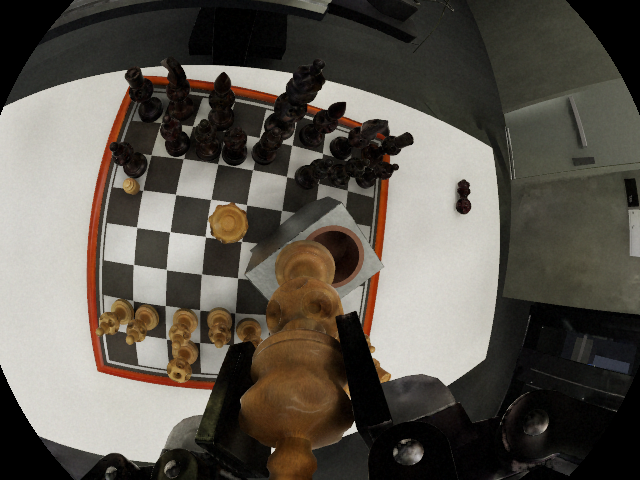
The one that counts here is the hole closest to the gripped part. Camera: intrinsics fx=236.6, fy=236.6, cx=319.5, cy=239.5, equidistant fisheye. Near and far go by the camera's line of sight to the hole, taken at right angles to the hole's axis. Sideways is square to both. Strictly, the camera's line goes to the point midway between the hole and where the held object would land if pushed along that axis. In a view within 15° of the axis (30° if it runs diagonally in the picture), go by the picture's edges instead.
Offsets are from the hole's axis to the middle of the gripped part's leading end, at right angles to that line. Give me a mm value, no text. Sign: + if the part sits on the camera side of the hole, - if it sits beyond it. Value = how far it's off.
12.3
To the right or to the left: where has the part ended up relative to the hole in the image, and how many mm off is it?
To the left, 18.9 mm
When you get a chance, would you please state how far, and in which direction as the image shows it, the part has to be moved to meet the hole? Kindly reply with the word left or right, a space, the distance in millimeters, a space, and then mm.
right 18.9 mm
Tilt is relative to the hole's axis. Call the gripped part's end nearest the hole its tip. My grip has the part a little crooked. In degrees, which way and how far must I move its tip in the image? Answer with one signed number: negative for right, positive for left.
4°
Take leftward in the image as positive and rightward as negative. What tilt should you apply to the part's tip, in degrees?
4°
